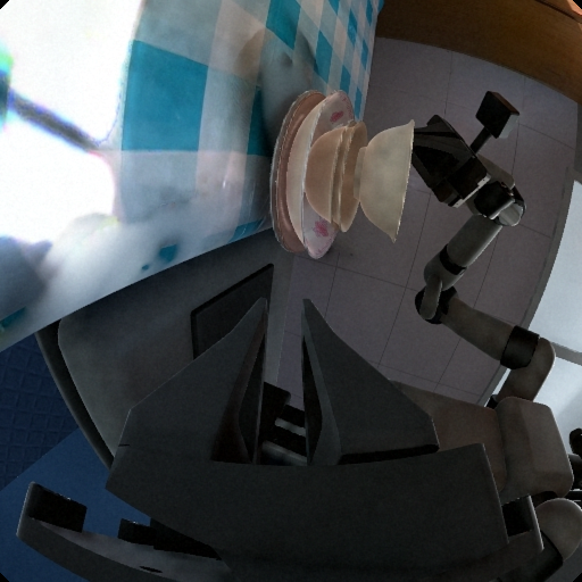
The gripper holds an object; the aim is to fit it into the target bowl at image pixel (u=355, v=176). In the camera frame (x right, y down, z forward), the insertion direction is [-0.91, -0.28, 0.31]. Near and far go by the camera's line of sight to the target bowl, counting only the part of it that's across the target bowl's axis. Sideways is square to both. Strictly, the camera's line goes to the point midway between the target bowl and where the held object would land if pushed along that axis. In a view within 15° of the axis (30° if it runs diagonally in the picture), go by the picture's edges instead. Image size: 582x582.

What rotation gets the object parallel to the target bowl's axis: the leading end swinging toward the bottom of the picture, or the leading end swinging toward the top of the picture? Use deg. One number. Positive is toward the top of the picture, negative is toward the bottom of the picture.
2.2

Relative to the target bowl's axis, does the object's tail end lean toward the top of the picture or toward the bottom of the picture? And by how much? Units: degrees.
2.2 degrees up

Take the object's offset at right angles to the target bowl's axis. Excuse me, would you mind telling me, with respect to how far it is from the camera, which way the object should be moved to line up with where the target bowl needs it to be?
Farther from the camera

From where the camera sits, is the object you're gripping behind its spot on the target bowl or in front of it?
In front

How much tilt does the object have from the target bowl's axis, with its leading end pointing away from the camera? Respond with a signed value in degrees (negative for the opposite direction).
-2.6

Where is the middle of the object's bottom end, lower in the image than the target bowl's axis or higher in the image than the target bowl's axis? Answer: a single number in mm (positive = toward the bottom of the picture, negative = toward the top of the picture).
-3.9

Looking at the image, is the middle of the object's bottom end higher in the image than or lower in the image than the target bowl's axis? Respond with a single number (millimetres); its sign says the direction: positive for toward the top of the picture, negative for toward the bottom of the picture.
3.9

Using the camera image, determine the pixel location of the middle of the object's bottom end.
[358, 172]

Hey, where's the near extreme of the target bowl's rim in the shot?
[343, 174]

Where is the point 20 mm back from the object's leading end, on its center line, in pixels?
[379, 176]

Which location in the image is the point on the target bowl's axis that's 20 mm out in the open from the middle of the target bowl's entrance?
[375, 180]

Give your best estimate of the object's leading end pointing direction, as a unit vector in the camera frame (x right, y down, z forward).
[-0.93, -0.23, 0.29]

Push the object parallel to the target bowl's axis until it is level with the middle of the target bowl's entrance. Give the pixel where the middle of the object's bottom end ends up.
[351, 171]

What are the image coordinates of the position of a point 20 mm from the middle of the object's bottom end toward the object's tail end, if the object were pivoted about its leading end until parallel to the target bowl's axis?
[379, 177]
